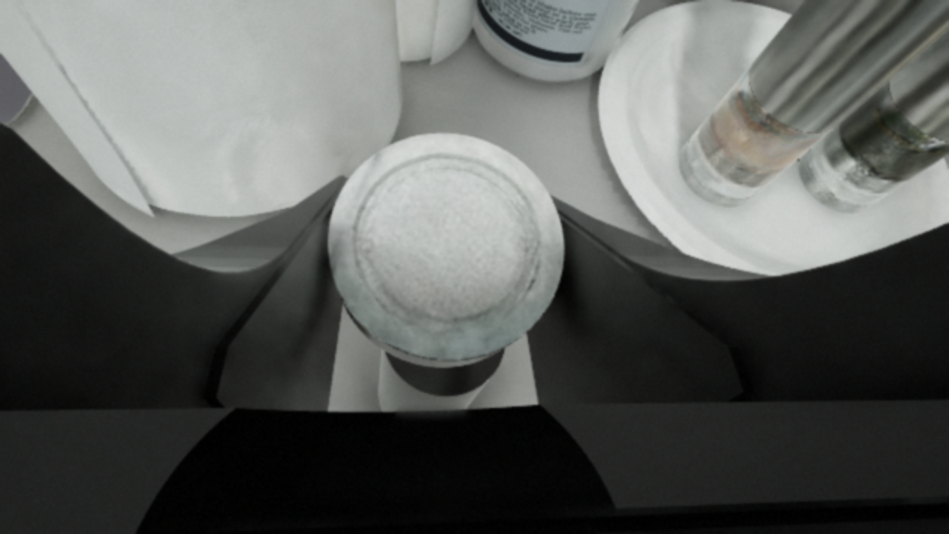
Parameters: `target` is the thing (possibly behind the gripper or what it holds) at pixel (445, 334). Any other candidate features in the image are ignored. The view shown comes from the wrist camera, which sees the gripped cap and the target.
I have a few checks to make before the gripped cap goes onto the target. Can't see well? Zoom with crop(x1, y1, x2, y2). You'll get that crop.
crop(190, 30, 650, 490)
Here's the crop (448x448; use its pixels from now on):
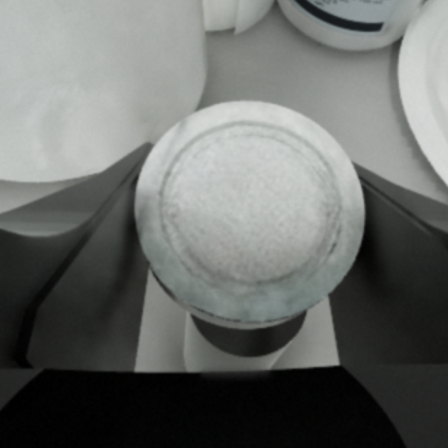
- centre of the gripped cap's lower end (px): [246, 224]
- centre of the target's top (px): [248, 296]
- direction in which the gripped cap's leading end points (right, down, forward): [-0.14, 0.25, 0.96]
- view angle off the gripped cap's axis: 16°
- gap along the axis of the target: 79.1 mm
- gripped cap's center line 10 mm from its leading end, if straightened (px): [252, 201]
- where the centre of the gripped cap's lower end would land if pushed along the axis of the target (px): [218, 328]
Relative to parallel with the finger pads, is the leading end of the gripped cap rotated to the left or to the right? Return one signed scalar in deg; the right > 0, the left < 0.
0
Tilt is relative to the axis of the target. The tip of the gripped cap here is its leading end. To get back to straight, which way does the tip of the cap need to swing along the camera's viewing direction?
Toward the camera
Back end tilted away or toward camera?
toward
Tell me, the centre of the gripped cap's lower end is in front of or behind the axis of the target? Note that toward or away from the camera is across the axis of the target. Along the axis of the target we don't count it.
in front
